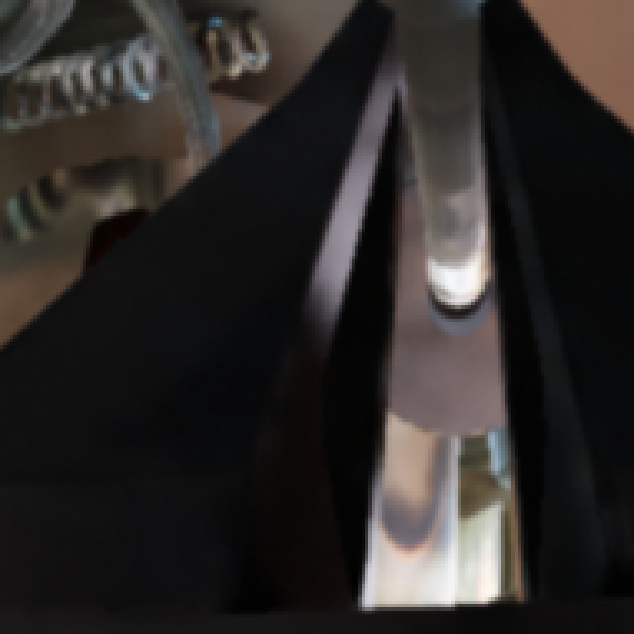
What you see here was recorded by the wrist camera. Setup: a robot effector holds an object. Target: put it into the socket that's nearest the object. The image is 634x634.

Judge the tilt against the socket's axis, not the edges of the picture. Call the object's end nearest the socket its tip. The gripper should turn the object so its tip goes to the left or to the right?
So the tip goes to the left.
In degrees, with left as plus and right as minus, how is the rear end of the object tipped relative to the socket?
+3°
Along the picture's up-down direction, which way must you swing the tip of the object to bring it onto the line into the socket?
Upward
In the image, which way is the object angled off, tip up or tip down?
Tip down
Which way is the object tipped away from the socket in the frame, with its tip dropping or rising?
dropping
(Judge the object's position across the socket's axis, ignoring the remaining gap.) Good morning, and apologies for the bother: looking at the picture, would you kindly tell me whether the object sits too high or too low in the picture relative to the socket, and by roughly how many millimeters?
Too high, by 7.1 mm
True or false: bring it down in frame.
True
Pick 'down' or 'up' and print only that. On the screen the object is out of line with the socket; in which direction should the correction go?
down
